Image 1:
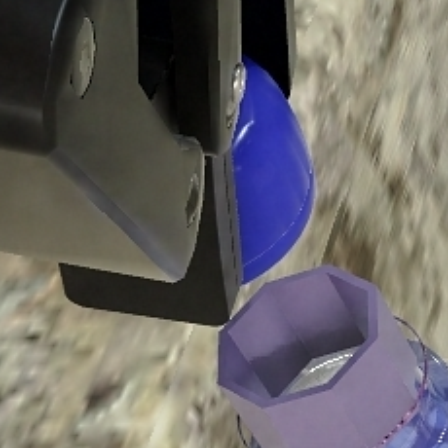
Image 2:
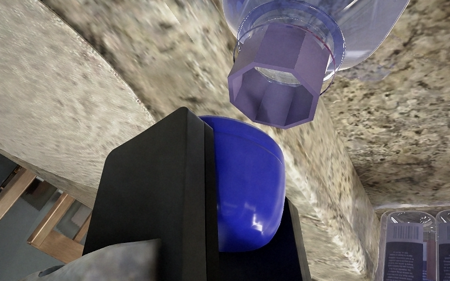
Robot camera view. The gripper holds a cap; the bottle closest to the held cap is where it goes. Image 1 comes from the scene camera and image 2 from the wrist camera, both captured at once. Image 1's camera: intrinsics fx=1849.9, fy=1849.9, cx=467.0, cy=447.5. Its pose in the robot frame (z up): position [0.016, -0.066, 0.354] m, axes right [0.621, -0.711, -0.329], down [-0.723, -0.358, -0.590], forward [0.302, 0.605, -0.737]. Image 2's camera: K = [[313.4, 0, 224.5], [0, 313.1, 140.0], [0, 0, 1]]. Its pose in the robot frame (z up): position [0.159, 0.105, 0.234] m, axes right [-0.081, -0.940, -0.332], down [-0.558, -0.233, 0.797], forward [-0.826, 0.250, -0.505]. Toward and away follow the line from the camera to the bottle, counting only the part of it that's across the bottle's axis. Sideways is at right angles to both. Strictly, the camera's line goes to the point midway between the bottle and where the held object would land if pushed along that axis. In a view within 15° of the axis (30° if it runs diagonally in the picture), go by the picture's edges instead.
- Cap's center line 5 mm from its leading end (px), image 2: (216, 170)

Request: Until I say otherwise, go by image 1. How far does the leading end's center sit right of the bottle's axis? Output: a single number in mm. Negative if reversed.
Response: -1.3

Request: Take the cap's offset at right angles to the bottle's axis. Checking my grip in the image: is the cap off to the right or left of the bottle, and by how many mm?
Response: Left, 1.3 mm
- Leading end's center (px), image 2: (219, 152)
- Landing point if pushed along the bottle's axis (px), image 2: (245, 90)
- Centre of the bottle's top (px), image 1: (296, 334)

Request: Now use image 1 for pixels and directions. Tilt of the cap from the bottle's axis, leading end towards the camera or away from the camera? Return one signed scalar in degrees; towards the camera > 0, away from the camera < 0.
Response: -11
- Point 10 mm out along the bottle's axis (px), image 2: (260, 127)
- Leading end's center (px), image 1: (208, 211)
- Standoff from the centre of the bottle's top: 21.2 mm
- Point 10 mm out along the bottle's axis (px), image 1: (268, 288)
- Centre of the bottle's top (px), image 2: (270, 99)

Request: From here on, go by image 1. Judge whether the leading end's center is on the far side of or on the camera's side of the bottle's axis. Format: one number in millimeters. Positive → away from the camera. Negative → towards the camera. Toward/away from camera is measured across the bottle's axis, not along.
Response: 7.2

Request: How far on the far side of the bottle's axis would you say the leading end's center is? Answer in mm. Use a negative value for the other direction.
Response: 7.2
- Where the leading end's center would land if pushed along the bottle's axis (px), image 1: (271, 310)

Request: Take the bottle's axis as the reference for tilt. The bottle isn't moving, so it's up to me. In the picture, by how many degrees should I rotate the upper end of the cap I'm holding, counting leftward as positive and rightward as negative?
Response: 4°

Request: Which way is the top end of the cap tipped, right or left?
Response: It's tipped right.
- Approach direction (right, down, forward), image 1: [0.33, 0.59, 0.74]

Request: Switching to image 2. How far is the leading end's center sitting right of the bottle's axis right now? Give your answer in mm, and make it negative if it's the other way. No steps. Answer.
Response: -7.3

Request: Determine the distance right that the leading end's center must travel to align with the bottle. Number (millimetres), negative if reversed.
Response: 7.3
